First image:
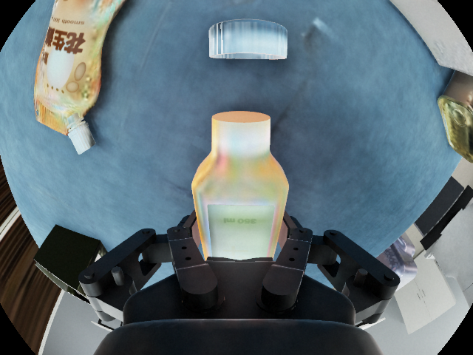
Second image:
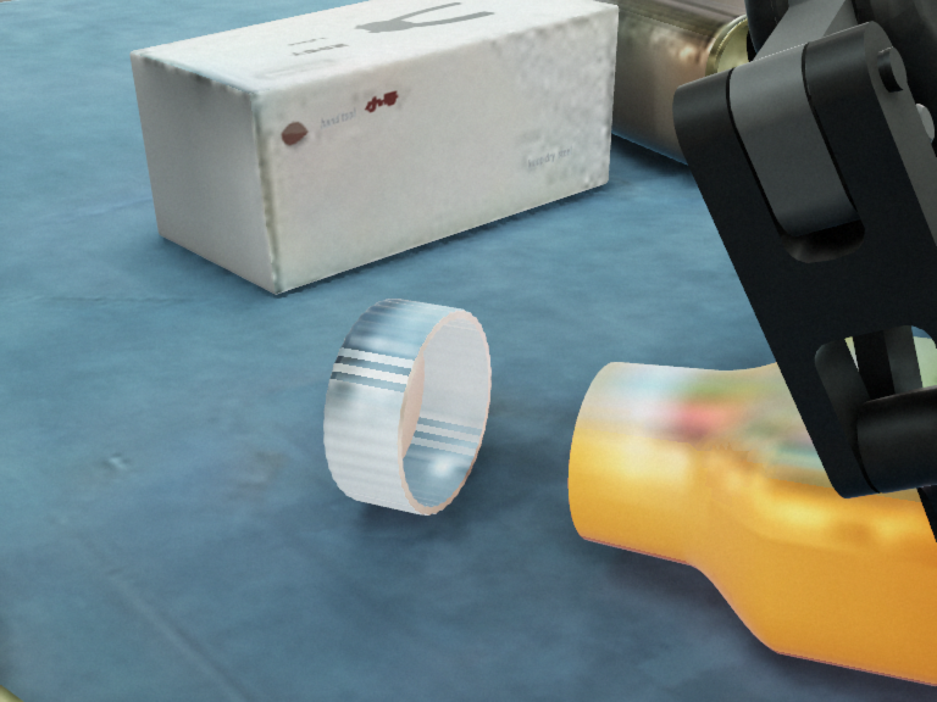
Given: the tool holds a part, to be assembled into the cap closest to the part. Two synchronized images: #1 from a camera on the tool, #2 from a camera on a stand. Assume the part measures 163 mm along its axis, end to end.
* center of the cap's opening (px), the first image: (248, 56)
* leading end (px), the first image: (241, 115)
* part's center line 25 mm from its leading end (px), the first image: (240, 155)
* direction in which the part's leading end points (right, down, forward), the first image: [0.00, -0.86, -0.51]
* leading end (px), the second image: (604, 451)
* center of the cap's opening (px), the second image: (447, 412)
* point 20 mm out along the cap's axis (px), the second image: (541, 430)
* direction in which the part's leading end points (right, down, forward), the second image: [-0.89, -0.12, 0.43]
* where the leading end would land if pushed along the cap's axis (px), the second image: (438, 419)
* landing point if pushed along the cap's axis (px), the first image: (241, 56)

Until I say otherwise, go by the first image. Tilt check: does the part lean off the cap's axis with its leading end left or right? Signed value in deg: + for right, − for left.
0.3

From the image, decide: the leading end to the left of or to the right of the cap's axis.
left

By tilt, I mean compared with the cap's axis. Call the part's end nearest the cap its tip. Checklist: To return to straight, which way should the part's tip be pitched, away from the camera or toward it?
The tip should be pitched 2.3° toward the camera.

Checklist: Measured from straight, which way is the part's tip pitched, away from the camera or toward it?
The tip is pitched 2.3° away from the camera.

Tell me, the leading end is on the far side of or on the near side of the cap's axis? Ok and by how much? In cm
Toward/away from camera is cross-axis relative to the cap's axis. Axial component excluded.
0.0 cm

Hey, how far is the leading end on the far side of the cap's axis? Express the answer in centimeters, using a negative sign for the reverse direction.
0.0

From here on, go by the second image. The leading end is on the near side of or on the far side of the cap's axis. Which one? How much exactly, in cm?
0.3 cm to the near side

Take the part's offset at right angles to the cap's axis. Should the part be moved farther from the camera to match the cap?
Yes
